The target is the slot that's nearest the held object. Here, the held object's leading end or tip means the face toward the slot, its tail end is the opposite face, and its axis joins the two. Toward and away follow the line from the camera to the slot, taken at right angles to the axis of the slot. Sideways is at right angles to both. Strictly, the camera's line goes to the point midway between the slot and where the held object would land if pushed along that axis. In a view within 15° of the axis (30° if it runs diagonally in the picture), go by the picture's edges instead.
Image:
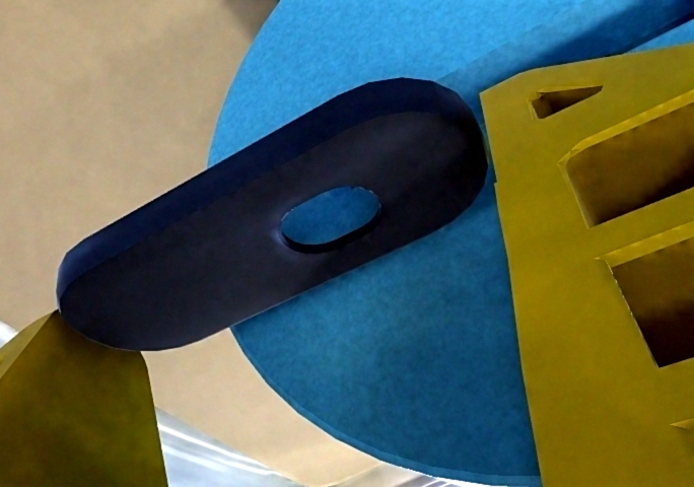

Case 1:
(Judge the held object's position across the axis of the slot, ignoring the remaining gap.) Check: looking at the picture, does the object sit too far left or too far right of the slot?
Too far left
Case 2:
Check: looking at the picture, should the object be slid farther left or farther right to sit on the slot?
Farther right
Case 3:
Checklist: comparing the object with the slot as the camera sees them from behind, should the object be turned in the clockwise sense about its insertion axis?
Yes
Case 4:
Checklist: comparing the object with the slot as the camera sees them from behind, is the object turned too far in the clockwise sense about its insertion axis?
No
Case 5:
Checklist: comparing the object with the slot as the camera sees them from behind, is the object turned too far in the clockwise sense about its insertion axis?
No
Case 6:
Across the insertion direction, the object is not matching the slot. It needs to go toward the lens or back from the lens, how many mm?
Back from the lens, 11.3 mm.
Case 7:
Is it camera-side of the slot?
Yes.
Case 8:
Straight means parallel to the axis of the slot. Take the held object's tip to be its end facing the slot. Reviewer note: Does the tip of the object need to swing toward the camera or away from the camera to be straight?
The tip needs to swing 4° away from the camera.
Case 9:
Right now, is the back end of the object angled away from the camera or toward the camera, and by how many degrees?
Away from the camera, 4 degrees
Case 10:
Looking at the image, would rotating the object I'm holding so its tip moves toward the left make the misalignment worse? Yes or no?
Yes
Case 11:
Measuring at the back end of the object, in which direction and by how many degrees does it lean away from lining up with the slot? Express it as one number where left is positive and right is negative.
-4°
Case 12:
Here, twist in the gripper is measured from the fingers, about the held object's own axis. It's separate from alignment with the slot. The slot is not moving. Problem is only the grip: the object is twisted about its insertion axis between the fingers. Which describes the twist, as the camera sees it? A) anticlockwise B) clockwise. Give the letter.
A
